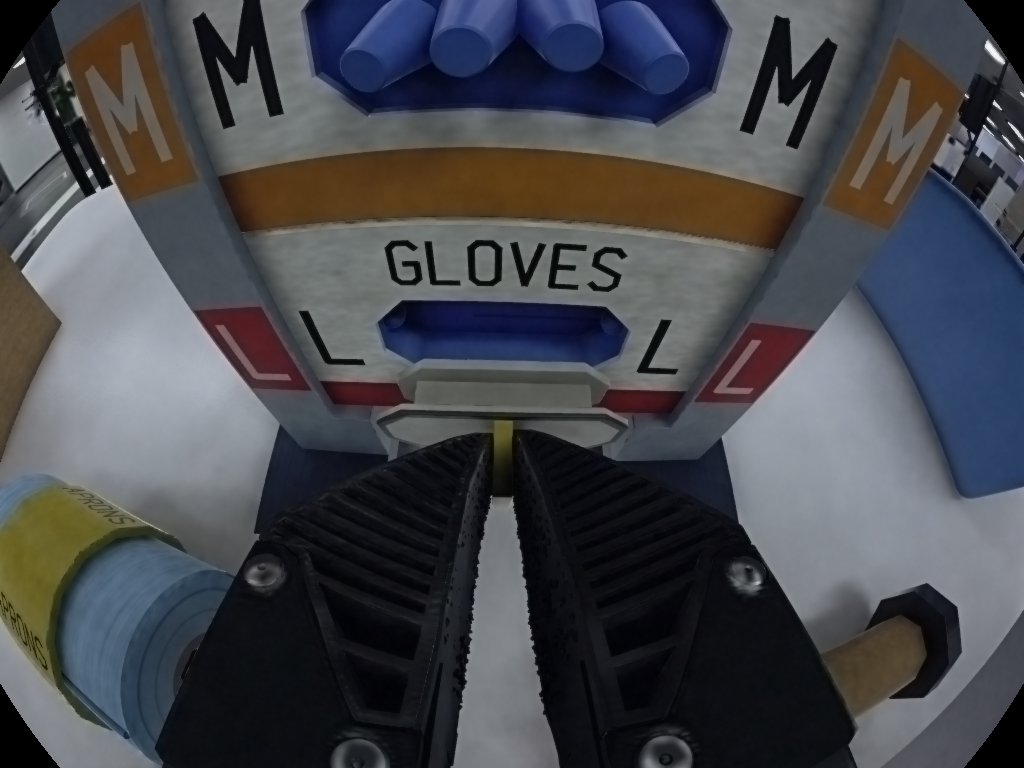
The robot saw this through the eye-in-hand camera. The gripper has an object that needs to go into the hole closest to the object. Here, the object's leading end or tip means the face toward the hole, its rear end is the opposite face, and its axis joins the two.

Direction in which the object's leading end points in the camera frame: [0.01, -0.91, 0.42]
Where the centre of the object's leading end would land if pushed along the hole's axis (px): (503, 366)
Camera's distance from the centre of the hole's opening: 9.4 cm

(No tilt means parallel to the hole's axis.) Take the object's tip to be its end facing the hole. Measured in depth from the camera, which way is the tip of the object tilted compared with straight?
Toward the camera

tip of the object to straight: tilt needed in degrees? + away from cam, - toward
+8°
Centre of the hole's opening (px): (502, 341)
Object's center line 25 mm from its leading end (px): (501, 486)
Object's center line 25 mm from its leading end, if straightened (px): (501, 482)

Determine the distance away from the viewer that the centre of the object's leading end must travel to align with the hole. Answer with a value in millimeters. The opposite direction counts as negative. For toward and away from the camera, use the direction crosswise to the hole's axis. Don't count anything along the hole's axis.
-9.9

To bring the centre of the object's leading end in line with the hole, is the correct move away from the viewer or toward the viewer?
Toward
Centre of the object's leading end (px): (503, 383)
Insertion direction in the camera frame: [0.01, -0.84, 0.55]
